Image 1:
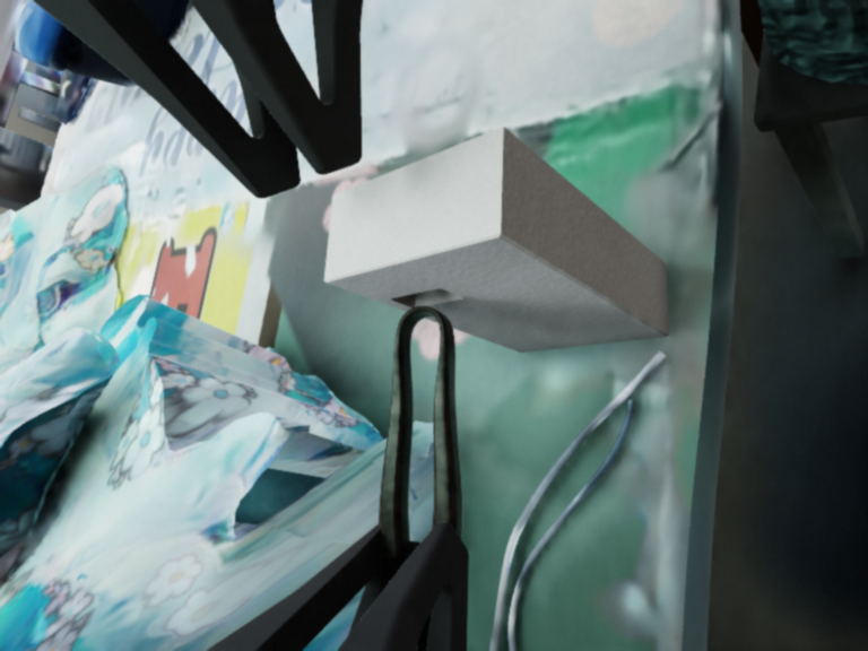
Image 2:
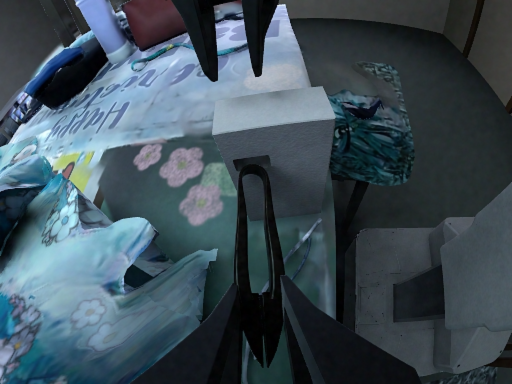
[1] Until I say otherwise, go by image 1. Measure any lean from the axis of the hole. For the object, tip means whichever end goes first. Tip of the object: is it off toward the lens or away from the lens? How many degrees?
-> Toward the lens, 2°

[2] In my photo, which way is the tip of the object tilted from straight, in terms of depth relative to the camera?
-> Toward the camera

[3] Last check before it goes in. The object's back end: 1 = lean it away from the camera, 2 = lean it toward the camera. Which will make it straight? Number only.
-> 2

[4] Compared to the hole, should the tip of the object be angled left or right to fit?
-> Right.
